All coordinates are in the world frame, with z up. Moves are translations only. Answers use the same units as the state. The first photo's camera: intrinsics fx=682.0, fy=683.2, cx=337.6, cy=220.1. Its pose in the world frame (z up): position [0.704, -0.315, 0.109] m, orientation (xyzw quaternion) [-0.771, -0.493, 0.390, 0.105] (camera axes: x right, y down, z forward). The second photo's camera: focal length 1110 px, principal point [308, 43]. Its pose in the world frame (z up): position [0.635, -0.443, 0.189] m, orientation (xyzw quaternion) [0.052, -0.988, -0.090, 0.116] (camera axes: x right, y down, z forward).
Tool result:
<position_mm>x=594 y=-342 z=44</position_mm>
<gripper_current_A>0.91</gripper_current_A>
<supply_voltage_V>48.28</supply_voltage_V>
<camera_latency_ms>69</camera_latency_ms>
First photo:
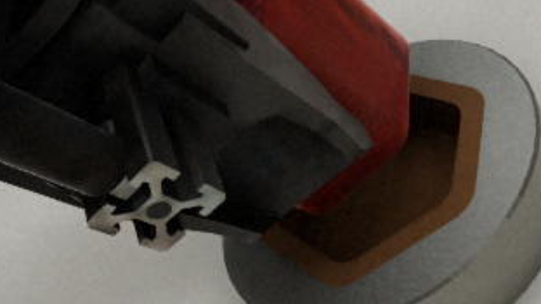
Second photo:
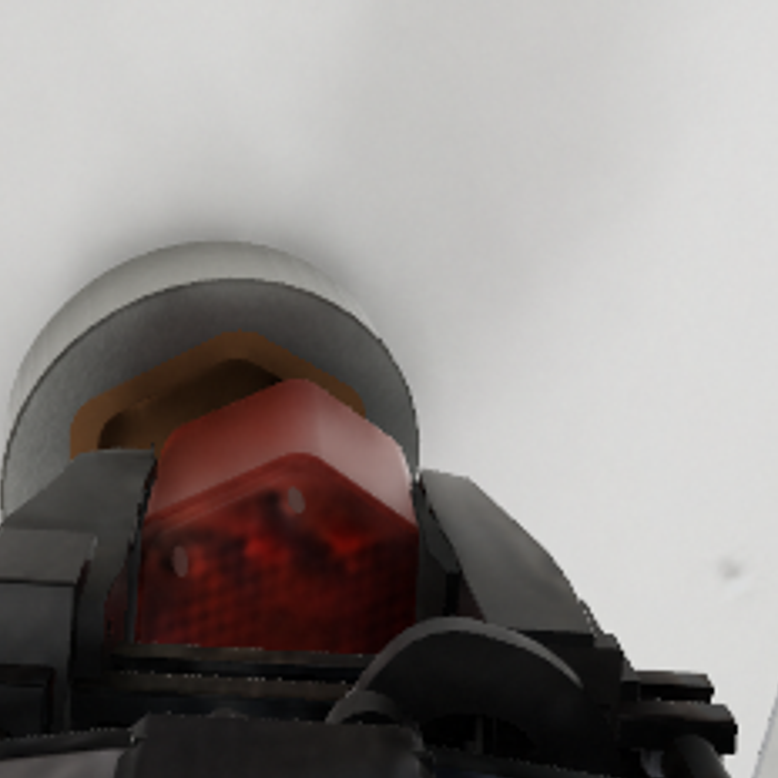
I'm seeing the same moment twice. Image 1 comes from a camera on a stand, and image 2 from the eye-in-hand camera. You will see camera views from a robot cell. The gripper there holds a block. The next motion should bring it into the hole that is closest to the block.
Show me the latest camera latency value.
69 ms

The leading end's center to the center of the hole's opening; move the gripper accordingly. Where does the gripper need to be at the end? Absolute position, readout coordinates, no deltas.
x=603 y=-341 z=35
